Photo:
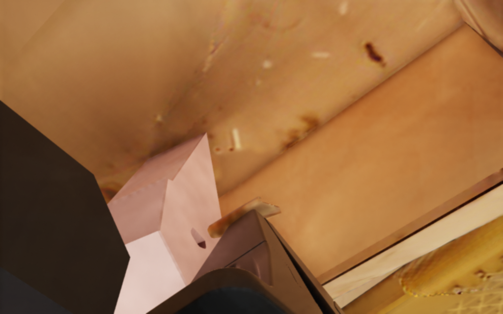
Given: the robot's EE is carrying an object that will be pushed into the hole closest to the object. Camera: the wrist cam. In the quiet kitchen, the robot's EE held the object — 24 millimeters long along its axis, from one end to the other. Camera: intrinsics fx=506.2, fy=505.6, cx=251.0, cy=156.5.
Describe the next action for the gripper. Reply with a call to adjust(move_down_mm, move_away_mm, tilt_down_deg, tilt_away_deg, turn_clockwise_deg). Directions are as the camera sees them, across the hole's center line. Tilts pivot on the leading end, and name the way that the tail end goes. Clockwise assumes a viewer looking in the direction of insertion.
adjust(0.8, 0.1, 1, -5, 0)
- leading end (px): (209, 232)
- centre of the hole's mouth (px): (198, 239)
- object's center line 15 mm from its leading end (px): (252, 214)
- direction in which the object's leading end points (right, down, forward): [-0.90, 0.40, 0.20]
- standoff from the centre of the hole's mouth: 4 mm
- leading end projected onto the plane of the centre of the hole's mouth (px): (197, 237)
